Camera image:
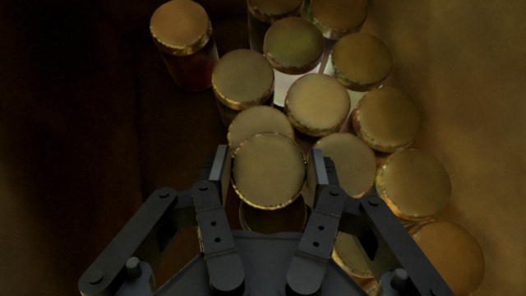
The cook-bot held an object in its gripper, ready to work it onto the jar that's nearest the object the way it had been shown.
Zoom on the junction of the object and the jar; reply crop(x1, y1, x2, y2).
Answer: crop(170, 80, 350, 260)
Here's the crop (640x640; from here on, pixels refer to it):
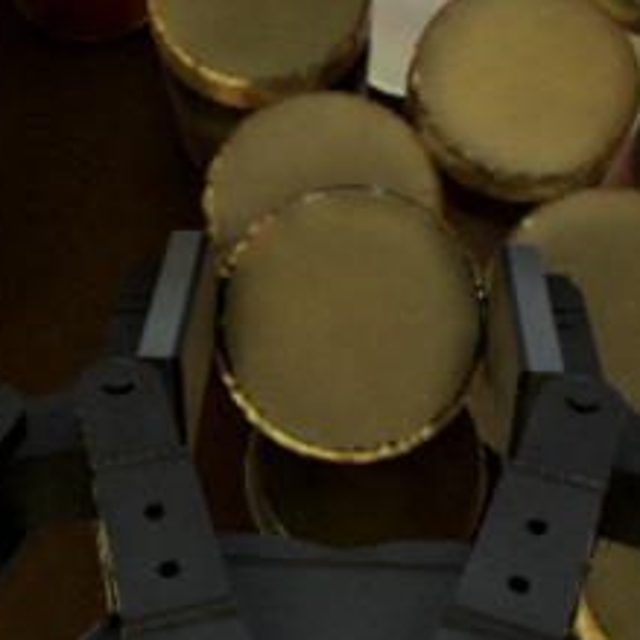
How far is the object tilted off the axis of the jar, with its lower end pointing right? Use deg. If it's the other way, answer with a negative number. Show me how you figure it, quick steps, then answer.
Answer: Lower end at [350, 324]
10 mm back along its center line: [351, 319]
If it were straight, that would be at [351, 310]
The difference has a component of 0.7 px left
At about 5.59 px/mm, that's 0.7 / 5.59 = 0.1 mm
Its top leans asin(0.1 / 10) = 1° that way, so its lower end points right
So: 1
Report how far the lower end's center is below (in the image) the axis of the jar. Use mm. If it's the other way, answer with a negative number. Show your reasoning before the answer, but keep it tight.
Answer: Lower end at [350, 324], jar at [369, 455]
Gap along the axis ≈ 14.3 mm
Pushed straight on, it lands at [349, 341]
Its miss has a component of 113.3 px up in the image
Scale that way ≈ 5.06 px/mm
Offset = 113.3 / 5.06 = 22.4 mm
So: -22.4
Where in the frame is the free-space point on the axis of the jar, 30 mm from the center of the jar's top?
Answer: [374, 430]
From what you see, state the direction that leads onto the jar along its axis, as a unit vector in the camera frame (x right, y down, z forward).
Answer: [0.00, 0.31, 0.95]
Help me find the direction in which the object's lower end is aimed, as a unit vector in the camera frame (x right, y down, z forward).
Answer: [0.01, 0.16, 0.99]
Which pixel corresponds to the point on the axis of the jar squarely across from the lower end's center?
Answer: [371, 444]
